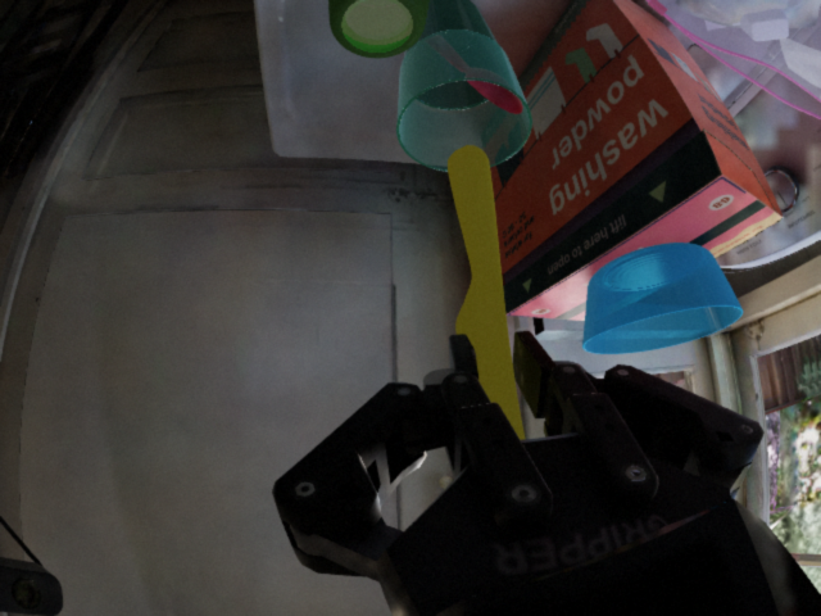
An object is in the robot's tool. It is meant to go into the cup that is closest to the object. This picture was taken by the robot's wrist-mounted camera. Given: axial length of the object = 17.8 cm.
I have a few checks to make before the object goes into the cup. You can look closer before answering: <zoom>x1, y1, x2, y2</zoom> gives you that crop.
<zoom>350, 50, 570, 270</zoom>
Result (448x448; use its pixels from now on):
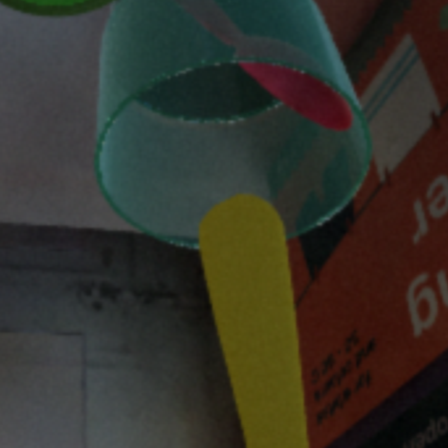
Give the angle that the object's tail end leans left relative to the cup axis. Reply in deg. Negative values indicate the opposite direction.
0.0
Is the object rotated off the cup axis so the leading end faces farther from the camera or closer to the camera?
farther
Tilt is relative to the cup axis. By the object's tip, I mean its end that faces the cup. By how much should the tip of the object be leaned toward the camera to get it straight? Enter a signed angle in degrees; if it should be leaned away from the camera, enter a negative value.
4.4°
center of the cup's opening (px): (234, 164)
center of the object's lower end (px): (240, 196)
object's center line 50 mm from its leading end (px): (259, 323)
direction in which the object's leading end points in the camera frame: [-0.02, -0.91, 0.41]
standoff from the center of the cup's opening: 14.3 mm
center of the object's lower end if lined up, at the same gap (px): (239, 196)
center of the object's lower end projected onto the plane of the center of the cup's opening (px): (234, 163)
